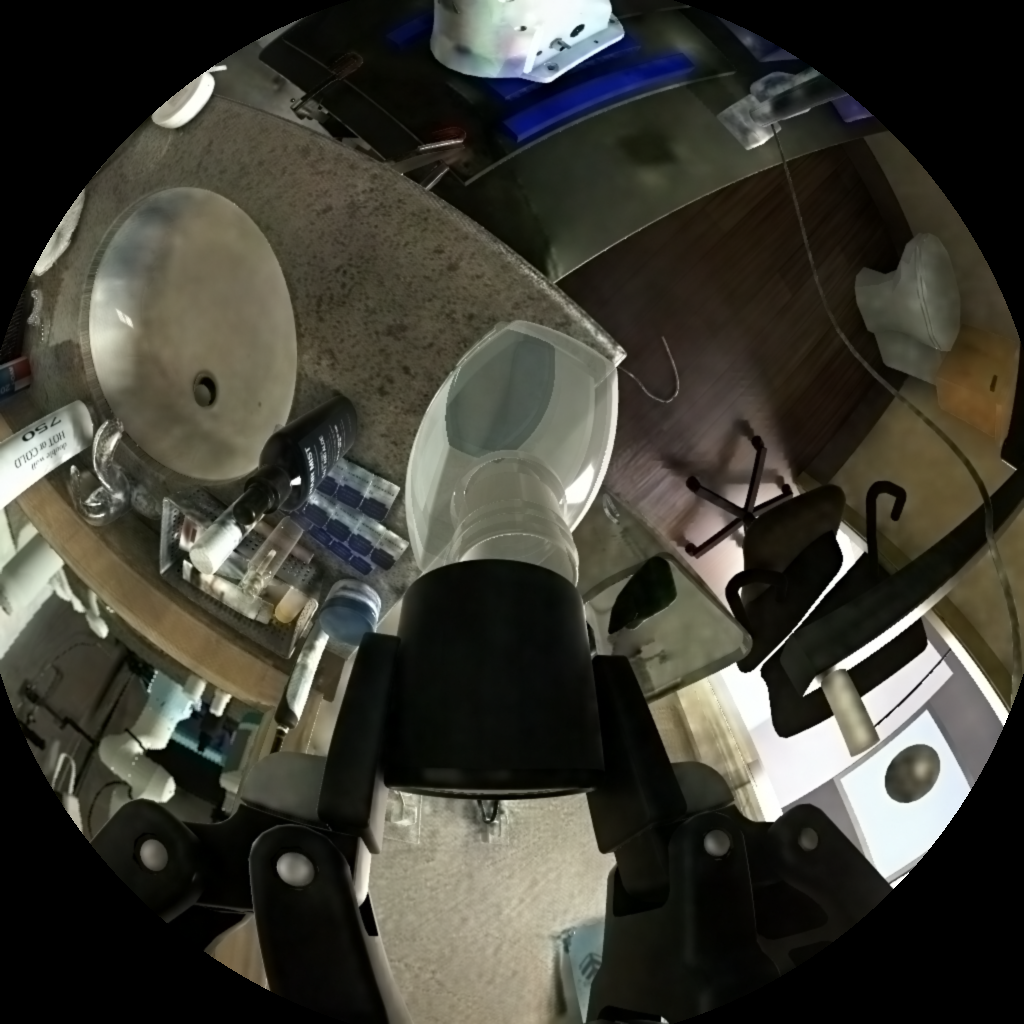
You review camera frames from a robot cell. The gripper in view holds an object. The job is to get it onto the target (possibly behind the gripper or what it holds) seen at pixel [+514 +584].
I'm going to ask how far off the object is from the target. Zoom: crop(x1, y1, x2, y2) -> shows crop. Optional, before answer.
crop(180, 410, 590, 820)
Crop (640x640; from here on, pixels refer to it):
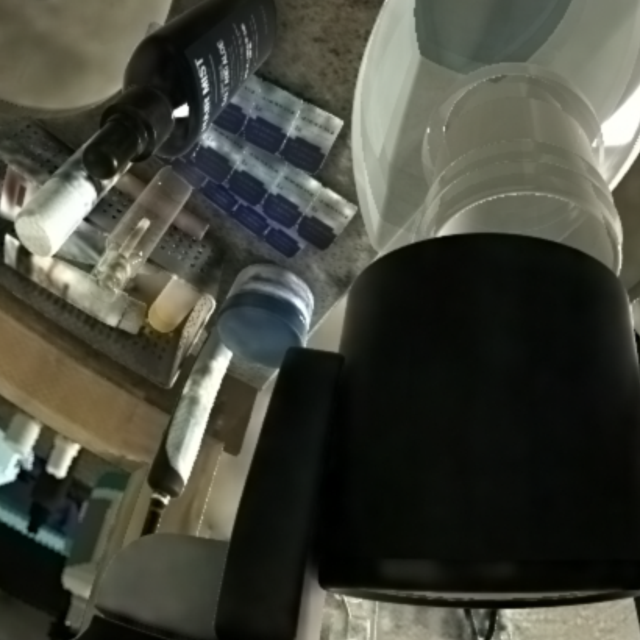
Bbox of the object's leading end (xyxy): [347, 229, 628, 377]
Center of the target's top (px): (522, 271)
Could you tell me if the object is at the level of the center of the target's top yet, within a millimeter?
No
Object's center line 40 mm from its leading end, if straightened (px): (496, 583)
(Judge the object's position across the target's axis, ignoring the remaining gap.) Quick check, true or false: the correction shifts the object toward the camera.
False
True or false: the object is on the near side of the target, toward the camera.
True
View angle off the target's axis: 42 deg
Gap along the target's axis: 13.5 mm
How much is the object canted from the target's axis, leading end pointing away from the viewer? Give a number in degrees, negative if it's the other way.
-12
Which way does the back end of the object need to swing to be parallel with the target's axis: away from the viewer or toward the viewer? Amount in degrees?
Toward, 12 deg
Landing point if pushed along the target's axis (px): (486, 259)
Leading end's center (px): (488, 318)
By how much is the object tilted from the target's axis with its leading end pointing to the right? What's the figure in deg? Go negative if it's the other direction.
2
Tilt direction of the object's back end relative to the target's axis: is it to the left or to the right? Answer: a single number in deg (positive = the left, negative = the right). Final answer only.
2
